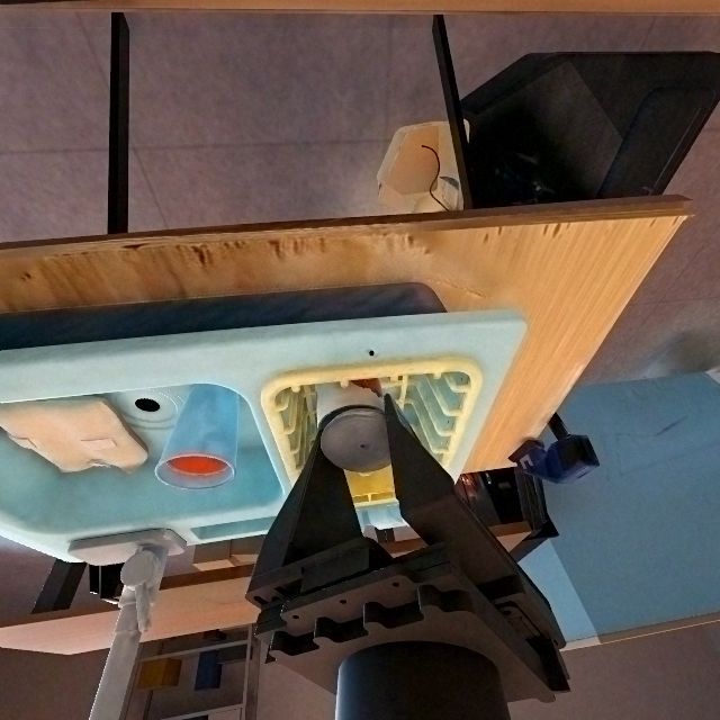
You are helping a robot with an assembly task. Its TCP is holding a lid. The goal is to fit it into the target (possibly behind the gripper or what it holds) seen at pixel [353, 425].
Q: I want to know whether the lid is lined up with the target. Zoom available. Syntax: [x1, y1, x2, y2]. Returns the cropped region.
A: [310, 340, 450, 480]
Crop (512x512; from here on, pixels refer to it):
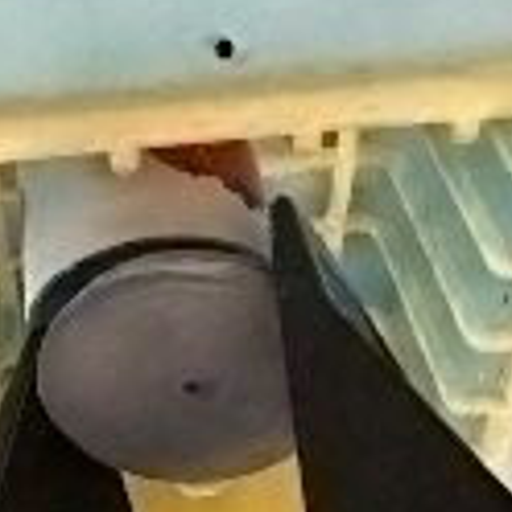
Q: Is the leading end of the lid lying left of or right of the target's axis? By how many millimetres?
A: 4.3 mm right
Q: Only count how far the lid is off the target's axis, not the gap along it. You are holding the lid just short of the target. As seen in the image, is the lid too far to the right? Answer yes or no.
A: Yes
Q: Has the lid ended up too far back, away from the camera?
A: No
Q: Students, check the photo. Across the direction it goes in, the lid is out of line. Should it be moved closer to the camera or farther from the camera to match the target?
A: Farther
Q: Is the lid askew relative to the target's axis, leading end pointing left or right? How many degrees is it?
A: 7° right
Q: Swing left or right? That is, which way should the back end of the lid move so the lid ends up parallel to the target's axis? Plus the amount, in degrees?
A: 7° right
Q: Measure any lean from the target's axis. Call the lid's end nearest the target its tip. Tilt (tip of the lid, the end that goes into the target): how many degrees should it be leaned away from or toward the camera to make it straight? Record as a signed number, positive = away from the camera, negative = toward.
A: -13°
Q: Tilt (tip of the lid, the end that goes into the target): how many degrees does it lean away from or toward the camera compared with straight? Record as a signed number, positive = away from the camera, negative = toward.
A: 13°
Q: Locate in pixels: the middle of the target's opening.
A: (158, 313)
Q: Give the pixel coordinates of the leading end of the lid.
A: (190, 349)
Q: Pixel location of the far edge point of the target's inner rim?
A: (169, 377)
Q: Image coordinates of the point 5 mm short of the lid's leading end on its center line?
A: (191, 373)
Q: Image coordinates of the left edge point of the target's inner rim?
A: (34, 333)
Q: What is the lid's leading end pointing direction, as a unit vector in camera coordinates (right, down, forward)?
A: [0.00, -0.53, 0.85]
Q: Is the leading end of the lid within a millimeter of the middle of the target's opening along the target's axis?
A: No
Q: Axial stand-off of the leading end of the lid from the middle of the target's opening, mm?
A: 14.5 mm
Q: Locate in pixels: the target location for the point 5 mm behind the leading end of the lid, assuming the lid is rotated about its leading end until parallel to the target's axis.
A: (195, 377)
